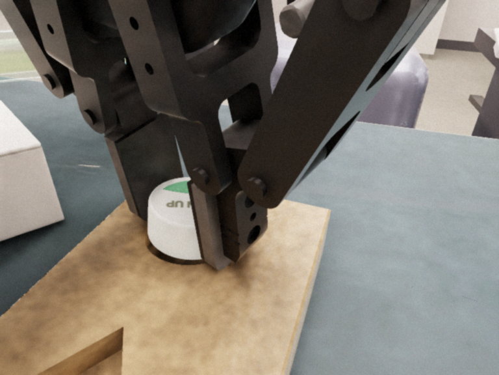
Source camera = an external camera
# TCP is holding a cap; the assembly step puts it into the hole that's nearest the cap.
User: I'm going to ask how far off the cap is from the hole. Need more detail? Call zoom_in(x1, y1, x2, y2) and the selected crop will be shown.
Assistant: zoom_in(100, 130, 270, 300)
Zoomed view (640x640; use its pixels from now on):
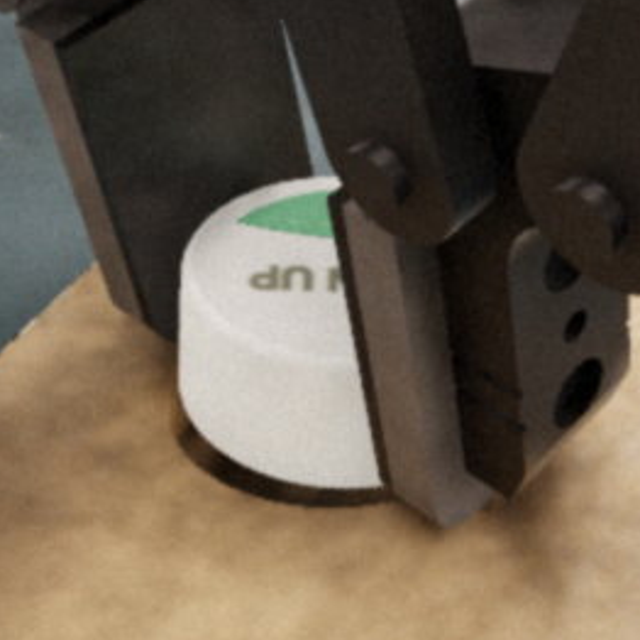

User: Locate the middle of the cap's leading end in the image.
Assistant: (344, 378)

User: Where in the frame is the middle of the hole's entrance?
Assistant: (342, 390)

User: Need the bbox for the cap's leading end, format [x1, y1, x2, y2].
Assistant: [179, 284, 504, 489]

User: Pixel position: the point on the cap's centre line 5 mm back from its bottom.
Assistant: (346, 337)

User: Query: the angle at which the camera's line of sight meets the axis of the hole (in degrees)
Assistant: 52°

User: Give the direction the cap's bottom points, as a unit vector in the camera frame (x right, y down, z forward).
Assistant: [-0.12, 0.83, 0.54]

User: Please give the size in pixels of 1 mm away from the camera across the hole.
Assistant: 6.4

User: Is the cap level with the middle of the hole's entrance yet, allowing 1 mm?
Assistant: Yes

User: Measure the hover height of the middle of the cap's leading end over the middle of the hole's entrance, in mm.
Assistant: 1.0 mm

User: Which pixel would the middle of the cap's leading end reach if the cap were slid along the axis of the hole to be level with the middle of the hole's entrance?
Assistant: (344, 386)

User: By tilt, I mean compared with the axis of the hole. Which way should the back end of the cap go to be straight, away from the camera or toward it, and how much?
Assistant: Away from the camera, 2 degrees.

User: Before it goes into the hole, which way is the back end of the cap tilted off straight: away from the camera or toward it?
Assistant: The back end is tilted 2° toward the camera.

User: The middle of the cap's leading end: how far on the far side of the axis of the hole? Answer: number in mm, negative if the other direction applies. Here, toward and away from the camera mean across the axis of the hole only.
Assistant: +0.6

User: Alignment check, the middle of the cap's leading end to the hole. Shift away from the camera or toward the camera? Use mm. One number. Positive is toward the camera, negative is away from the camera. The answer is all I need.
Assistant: +0.6
